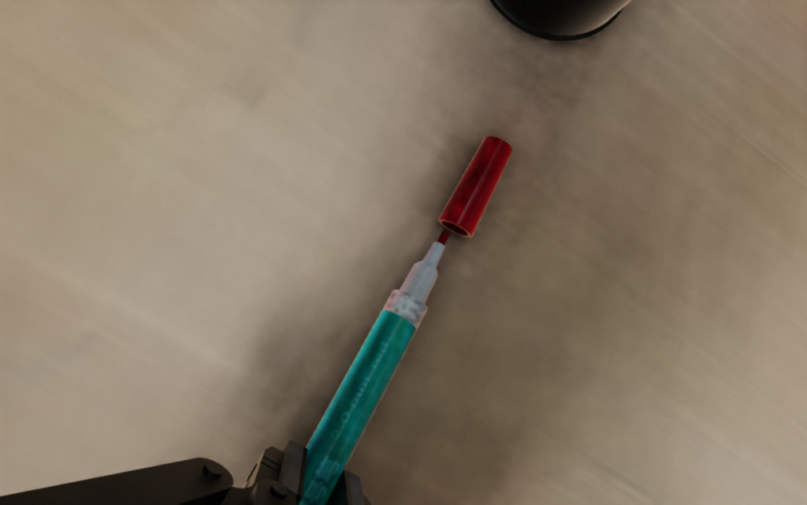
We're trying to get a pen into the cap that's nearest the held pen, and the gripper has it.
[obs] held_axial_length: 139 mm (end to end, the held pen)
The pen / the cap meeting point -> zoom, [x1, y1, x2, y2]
[400, 180, 520, 300]
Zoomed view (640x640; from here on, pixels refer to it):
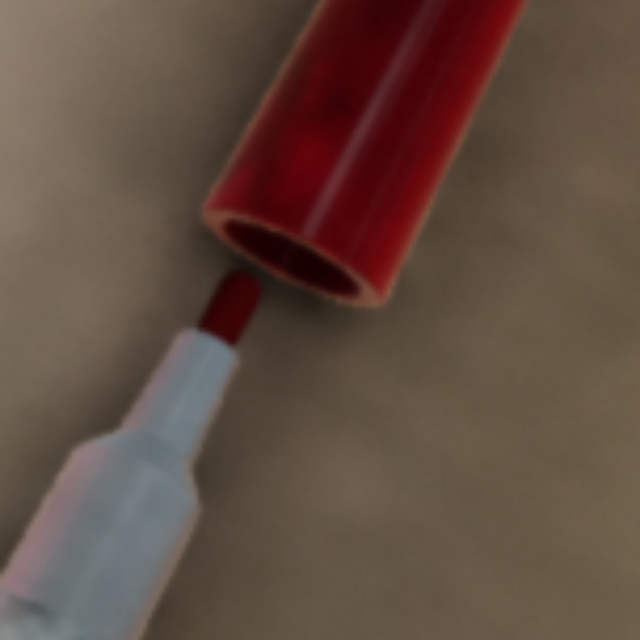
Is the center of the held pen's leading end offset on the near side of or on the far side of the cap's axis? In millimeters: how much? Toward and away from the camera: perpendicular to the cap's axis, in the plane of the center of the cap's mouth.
near side, 3.6 mm
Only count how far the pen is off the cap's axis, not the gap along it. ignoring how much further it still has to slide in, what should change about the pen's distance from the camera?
make it farther
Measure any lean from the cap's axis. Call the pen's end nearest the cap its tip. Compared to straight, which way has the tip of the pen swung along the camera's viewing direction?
Away from the camera
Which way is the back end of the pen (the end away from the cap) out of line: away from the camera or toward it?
Toward it
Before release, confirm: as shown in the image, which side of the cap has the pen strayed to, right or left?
Left
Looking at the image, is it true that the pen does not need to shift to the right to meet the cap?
No
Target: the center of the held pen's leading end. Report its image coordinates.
(248, 275)
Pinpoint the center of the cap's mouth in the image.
(291, 258)
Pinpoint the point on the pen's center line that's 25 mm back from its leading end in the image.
(107, 537)
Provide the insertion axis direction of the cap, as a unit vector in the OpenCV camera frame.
[0.47, -0.88, 0.12]
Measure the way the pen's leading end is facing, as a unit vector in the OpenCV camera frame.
[0.46, -0.82, 0.33]
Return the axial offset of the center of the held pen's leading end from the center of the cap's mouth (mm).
3.6 mm
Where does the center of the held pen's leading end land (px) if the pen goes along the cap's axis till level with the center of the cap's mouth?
(269, 236)
